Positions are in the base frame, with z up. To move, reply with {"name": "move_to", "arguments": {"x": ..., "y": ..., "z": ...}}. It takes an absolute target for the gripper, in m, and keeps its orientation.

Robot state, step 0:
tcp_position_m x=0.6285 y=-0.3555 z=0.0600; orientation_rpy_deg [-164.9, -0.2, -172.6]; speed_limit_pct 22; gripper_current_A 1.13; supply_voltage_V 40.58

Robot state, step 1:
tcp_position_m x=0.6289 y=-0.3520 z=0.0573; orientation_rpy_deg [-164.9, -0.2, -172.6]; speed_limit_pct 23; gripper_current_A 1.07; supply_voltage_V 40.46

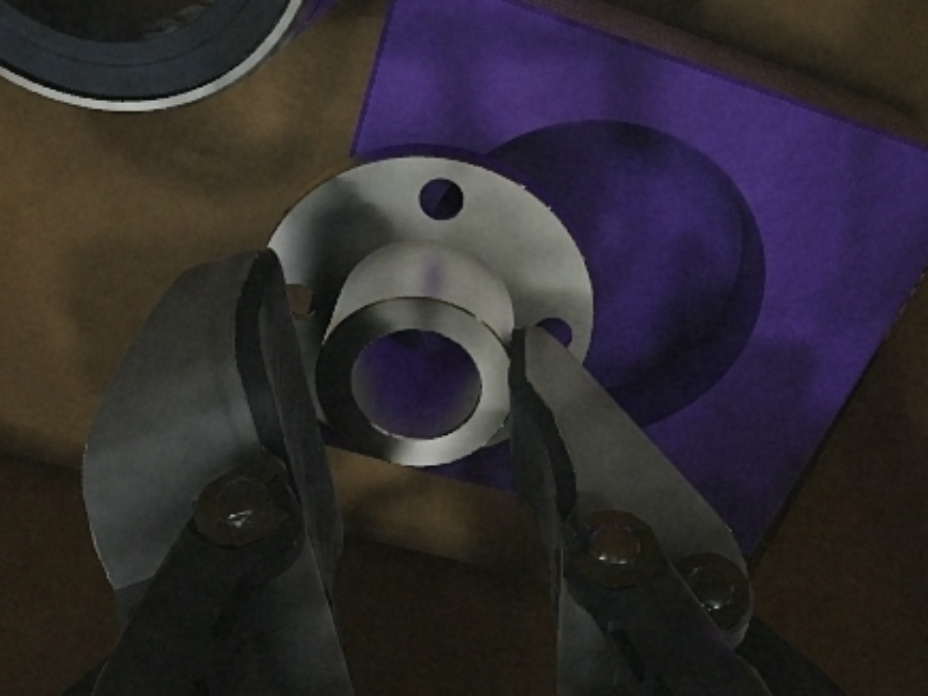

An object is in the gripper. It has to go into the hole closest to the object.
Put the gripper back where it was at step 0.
{"name": "move_to", "arguments": {"x": 0.6285, "y": -0.3555, "z": 0.0600}}
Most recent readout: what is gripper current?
1.07 A
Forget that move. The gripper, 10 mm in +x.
{"name": "move_to", "arguments": {"x": 0.6389, "y": -0.3520, "z": 0.0573}}
